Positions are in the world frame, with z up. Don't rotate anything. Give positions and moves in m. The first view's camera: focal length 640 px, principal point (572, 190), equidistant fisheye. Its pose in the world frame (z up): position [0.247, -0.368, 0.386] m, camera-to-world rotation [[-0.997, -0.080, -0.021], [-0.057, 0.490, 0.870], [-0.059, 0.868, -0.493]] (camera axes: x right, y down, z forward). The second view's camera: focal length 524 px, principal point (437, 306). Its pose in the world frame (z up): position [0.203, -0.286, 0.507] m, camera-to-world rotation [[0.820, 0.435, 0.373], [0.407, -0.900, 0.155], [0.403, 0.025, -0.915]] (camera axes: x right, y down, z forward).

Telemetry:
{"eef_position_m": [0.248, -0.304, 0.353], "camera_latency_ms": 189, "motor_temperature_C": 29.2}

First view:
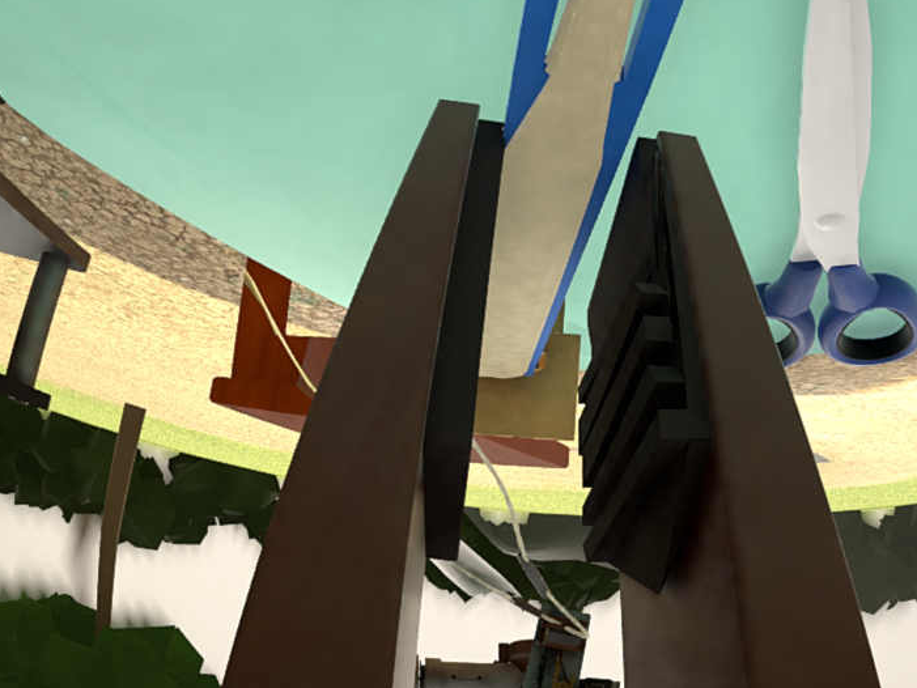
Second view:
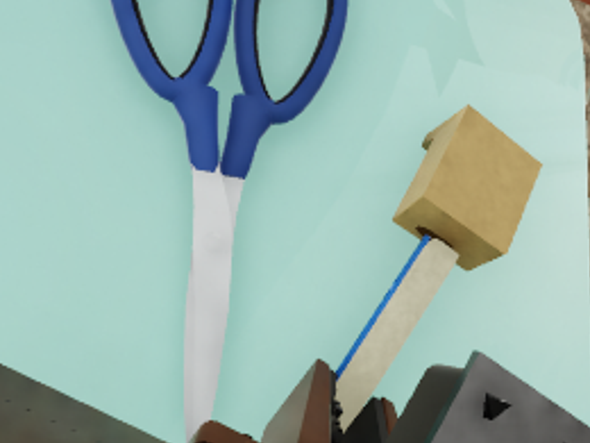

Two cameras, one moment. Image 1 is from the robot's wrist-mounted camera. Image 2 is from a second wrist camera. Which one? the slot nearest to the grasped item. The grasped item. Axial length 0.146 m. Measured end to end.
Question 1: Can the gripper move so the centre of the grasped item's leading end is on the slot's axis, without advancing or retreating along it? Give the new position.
[0.246, -0.304, 0.350]
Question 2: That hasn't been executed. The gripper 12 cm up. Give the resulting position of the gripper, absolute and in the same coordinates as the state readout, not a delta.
[0.248, -0.304, 0.473]
